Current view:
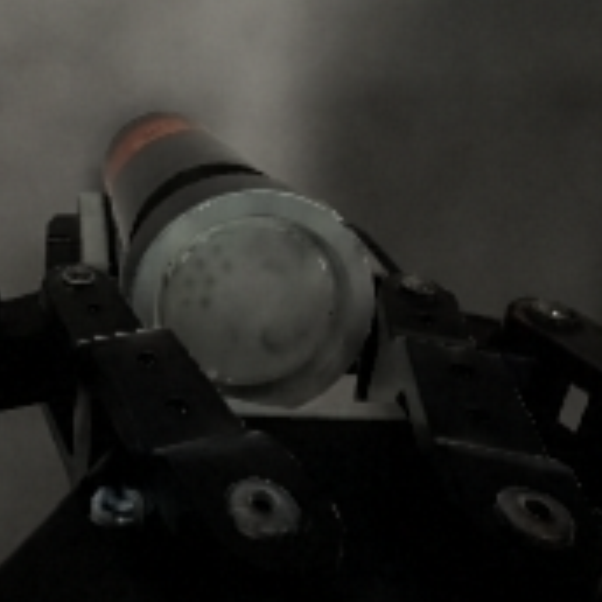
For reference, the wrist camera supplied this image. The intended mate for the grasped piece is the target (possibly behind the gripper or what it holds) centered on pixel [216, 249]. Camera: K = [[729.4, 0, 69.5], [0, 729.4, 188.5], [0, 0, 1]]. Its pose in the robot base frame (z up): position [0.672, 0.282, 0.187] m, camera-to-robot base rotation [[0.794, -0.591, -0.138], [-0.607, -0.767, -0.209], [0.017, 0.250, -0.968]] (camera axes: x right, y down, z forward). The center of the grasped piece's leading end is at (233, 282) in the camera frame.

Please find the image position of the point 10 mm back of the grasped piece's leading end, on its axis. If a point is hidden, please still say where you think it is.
(247, 304)
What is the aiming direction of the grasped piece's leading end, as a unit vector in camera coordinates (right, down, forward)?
[-0.02, -0.25, 0.97]
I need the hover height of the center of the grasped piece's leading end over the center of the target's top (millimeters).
33.6
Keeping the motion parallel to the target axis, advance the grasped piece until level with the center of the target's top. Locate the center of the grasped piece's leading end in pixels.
(198, 226)
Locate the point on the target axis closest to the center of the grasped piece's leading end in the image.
(256, 309)
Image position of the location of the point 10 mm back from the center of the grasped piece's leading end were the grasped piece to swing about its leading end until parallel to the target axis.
(247, 304)
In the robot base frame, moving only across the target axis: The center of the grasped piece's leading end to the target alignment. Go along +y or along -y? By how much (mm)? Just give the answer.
7.0 mm -y
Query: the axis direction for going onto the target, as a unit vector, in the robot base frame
[0.00, 0.00, -1.00]
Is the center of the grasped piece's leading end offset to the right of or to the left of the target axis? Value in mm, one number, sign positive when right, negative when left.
-4.4
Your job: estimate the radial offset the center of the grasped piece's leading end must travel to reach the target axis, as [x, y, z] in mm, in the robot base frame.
[0.2, -7.0, 0.0]
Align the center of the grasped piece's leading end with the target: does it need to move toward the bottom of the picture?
Yes
